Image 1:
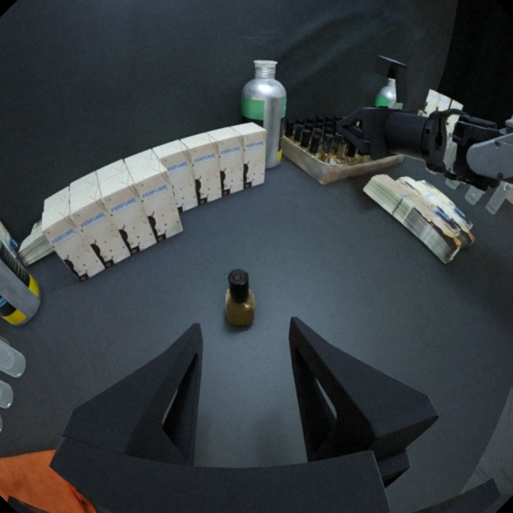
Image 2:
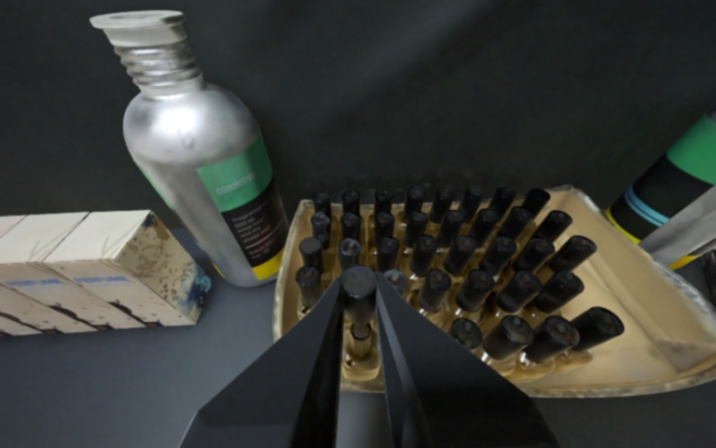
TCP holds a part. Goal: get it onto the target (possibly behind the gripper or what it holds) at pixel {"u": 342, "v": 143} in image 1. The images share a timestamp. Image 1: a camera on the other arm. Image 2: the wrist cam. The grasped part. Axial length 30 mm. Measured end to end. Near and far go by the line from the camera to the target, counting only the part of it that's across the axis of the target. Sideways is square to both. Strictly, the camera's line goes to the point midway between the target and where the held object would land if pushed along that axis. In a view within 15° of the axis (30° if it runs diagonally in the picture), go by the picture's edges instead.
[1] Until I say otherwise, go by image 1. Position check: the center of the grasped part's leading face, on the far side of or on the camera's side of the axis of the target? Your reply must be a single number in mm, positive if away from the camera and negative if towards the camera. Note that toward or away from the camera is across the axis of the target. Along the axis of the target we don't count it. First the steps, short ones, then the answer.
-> Image 1: lower end at [342, 134], target at [342, 143]
Image 2: lower end at [360, 309], target at [360, 329]
Let g be the gap along the axis, d the offset away from image 1's camera, and s the offset to the right in image 1
s ≈ -3.5 mm
In image 1 it looks 15.3 mm out along the axis: 0.93 g + 0.36 d = 15.3
In image 2 it looks -0.5 mm across the axis (right is positive): 0.75 d + 0.66 s = -0.5
Solving: g = 15.5 mm, d = 2.4 mm
=> 2.4
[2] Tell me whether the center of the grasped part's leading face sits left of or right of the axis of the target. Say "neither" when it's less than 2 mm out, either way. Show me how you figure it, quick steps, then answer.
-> Lower end at [342, 134], target at [342, 143]
Gap along the axis ≈ 15.4 mm
Pushed straight on, it lands at [340, 142]
Its miss has a component of 2.1 px left
Scale that way ≈ 0.61 px/mm
Offset = 2.1 / 0.61 = 3.4 mm
=> left
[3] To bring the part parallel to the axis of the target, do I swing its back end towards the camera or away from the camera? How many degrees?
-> 2° away
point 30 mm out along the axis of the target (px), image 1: [346, 127]
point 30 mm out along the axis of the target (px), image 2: [361, 304]
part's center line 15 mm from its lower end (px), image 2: [359, 295]
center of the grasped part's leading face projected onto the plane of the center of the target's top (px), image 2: [360, 321]
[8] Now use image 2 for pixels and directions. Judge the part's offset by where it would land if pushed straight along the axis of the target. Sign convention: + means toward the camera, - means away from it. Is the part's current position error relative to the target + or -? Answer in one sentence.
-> The error is -.
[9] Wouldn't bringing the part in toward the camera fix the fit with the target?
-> Yes
